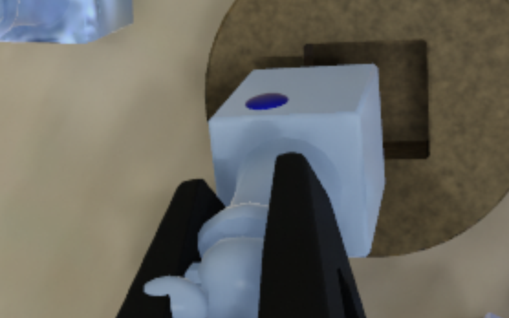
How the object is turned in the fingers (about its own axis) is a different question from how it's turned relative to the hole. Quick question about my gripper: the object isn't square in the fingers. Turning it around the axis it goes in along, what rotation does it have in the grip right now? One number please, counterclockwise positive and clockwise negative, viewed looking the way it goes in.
-8°
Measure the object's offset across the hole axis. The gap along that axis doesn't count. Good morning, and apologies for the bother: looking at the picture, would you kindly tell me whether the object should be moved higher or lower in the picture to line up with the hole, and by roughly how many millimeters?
Higher, by 2.1 mm
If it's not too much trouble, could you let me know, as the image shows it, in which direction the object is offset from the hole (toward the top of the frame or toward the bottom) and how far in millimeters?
Toward the bottom of the frame, 2.1 mm
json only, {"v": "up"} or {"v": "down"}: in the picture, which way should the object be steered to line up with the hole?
{"v": "up"}
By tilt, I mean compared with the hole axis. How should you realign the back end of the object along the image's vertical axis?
Tilt it up
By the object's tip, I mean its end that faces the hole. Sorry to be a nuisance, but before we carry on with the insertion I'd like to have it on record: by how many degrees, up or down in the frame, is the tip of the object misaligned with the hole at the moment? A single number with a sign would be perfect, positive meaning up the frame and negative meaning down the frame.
+4°
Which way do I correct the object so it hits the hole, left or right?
right
